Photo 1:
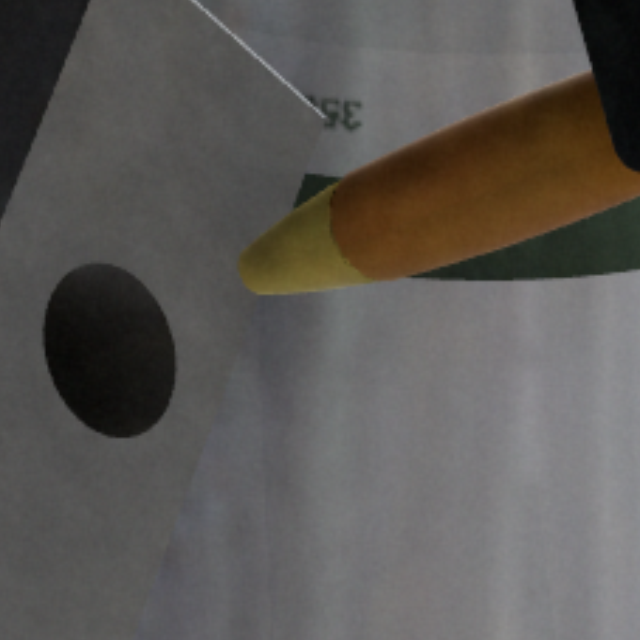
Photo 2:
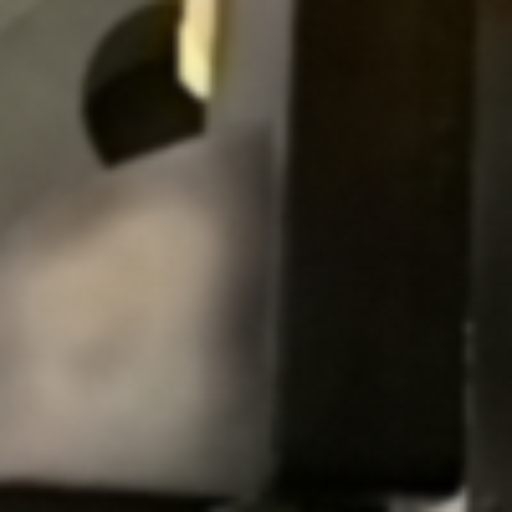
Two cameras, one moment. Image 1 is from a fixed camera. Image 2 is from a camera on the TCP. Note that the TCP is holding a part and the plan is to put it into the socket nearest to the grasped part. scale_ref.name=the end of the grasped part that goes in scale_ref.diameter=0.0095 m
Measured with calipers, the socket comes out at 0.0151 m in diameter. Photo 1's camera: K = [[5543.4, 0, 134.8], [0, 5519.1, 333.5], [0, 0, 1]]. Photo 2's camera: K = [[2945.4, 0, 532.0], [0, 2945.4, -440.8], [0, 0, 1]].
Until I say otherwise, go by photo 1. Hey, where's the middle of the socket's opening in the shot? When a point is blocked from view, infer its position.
(110, 350)
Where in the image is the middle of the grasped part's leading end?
(256, 270)
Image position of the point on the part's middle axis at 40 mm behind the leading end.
(575, 147)
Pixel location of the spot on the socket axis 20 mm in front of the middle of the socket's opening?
(276, 301)
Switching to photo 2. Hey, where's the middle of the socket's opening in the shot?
(188, 98)
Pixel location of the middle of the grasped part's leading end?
(211, 68)
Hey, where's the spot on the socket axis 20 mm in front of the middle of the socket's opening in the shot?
(213, 20)
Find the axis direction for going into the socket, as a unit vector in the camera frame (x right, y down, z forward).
[-0.19, 0.42, 0.89]
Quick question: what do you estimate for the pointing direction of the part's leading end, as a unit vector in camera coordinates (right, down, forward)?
[-0.29, 0.36, 0.89]
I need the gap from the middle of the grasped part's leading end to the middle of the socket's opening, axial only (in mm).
19.0 mm
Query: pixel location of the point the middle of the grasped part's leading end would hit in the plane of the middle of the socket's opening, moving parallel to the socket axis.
(188, 139)
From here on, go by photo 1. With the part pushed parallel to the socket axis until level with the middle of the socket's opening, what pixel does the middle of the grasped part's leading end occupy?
(99, 317)
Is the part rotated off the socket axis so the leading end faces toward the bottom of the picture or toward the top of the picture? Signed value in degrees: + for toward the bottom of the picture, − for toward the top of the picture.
2.9
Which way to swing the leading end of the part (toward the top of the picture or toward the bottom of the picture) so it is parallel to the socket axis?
Up
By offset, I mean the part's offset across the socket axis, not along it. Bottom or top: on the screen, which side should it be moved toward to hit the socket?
bottom
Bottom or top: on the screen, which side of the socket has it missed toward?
top
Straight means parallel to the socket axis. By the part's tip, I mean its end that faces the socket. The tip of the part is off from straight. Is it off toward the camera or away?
away
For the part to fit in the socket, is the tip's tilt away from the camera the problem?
Yes
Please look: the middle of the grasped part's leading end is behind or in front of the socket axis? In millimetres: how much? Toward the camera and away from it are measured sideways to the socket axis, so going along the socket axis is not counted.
In front, 0.1 mm
